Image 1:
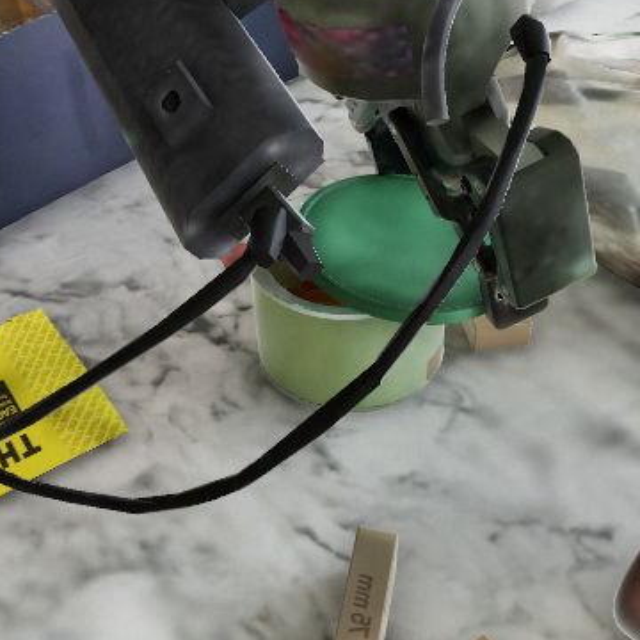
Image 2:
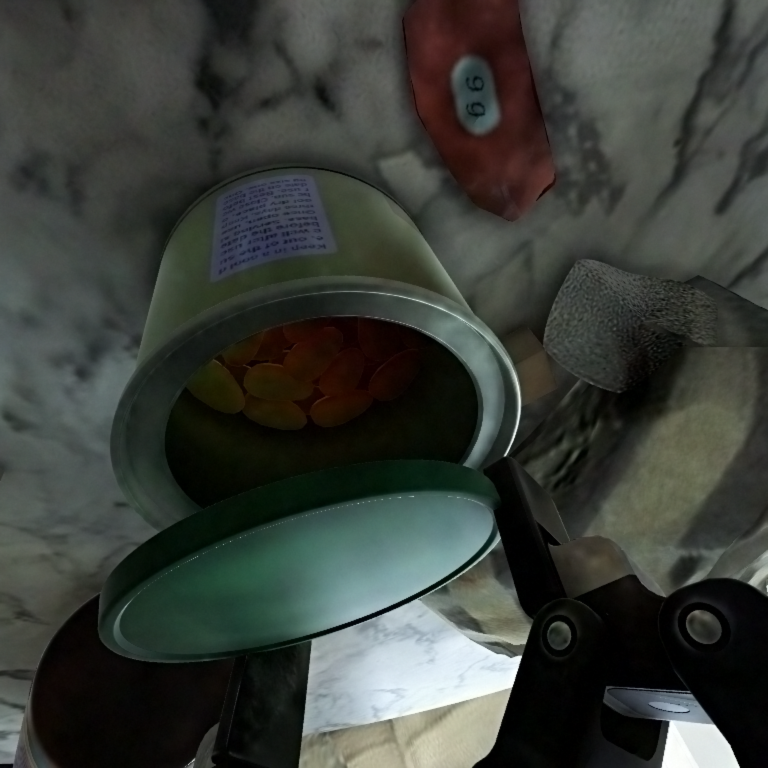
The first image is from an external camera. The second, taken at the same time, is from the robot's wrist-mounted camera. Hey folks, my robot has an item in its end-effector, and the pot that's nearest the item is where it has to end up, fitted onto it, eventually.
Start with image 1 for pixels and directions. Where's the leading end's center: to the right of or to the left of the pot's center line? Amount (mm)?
Right, 22.2 mm
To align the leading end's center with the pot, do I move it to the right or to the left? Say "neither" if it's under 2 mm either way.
Left
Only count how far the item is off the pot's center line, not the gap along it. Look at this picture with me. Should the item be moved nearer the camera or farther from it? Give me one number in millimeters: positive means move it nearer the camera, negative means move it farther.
-12.9 mm
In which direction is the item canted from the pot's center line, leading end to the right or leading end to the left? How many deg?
Left, 10°
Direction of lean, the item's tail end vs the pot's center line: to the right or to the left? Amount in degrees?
Right, 10°
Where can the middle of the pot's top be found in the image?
[347, 246]
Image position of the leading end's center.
[402, 249]
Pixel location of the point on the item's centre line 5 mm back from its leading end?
[404, 239]
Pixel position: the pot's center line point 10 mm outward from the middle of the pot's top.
[347, 228]
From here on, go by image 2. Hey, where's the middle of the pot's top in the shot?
[335, 460]
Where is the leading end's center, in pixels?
[320, 564]
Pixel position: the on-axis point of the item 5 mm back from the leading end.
[324, 585]
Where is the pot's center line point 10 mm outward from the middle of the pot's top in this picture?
[343, 498]
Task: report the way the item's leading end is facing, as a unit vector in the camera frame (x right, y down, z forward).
[-0.29, -0.75, 0.59]
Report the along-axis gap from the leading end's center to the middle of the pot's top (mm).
9.5 mm
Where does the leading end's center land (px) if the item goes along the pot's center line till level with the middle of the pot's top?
[315, 529]
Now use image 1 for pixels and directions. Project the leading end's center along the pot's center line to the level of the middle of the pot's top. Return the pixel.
[401, 266]
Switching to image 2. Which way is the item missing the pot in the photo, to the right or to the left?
It's missing it to the left.
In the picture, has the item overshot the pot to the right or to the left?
It has overshot to the left.
